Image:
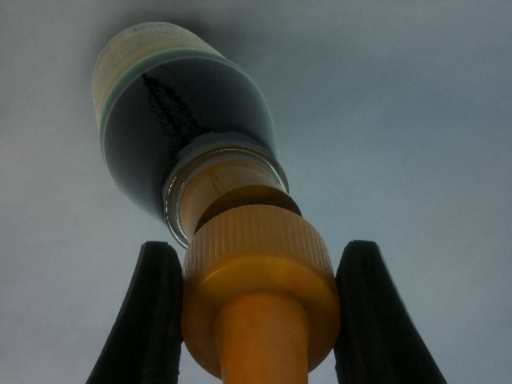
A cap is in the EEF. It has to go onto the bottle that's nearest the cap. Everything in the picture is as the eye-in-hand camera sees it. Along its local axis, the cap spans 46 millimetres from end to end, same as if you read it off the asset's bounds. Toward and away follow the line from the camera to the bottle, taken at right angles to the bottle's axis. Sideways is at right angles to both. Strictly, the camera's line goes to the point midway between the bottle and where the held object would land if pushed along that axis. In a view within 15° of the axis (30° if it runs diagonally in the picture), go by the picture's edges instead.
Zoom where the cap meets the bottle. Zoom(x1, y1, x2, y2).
zoom(110, 104, 390, 384)
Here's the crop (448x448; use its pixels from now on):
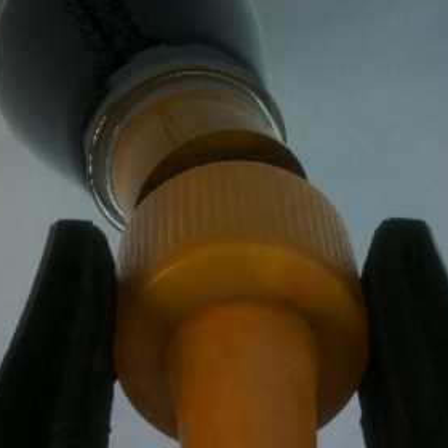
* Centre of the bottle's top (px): (223, 215)
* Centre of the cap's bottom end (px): (235, 265)
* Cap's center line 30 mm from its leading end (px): (246, 416)
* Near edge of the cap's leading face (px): (182, 170)
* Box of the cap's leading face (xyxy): [117, 159, 352, 362]
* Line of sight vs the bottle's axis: 33°
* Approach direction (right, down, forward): [-0.29, -0.39, 0.87]
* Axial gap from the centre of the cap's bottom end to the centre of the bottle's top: 5 mm
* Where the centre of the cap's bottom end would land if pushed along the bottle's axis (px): (224, 247)
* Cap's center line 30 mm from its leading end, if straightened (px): (318, 412)

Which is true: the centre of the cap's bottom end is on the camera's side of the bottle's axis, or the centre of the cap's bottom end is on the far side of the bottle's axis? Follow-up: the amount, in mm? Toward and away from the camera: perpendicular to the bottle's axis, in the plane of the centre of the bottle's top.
Far side, 5 mm

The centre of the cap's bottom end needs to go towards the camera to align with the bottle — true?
Yes

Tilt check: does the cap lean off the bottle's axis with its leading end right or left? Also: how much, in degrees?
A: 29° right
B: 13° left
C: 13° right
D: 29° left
C

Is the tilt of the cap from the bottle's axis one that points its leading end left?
No

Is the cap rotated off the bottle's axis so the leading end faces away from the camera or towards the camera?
Away
